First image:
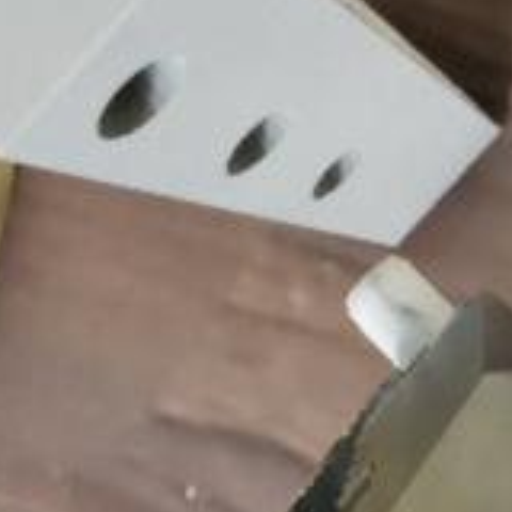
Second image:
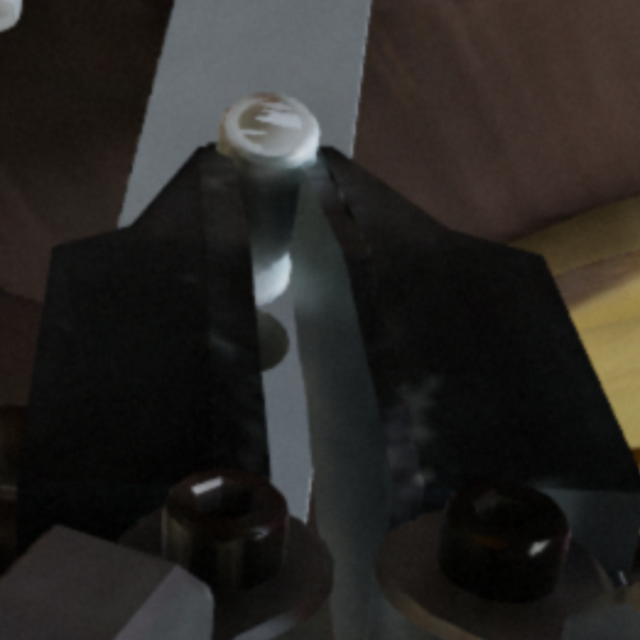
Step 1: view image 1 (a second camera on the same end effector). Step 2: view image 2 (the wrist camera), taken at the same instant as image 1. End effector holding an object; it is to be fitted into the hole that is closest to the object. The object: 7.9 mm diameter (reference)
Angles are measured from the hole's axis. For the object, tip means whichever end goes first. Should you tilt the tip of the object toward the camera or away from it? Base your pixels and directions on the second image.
toward
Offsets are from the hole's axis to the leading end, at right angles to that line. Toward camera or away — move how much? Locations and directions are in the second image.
9.8 mm away from the camera.
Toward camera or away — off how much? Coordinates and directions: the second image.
9.8 mm toward the camera.
